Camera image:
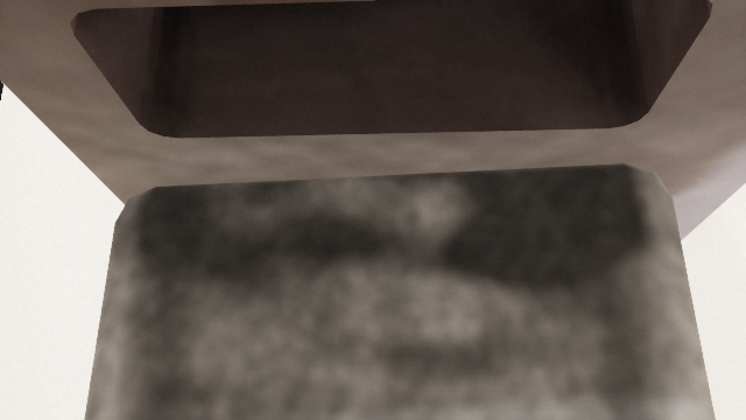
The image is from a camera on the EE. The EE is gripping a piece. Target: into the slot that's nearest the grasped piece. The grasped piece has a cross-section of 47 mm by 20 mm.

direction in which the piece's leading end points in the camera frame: [0.00, -0.91, 0.41]
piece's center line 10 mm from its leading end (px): [392, 313]

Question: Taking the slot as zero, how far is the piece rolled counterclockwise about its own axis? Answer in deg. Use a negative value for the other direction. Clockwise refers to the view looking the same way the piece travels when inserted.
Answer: 3.2

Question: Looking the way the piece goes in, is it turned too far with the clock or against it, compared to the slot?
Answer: Against it
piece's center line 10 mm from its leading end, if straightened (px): [392, 315]

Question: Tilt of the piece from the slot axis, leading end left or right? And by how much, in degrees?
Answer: left, 0.2°
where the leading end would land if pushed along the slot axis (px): [390, 138]

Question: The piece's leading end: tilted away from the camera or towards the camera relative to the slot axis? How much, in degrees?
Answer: away, 3.4°

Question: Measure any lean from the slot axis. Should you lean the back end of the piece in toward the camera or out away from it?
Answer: away

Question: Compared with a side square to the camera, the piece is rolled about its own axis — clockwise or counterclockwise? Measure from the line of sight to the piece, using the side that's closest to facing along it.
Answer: counterclockwise
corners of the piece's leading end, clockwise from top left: [120, 178], [662, 150], [614, 239], [193, 256]
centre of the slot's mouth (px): [388, 77]

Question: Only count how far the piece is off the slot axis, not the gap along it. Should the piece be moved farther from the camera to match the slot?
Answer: No

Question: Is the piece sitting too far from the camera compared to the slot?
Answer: Yes
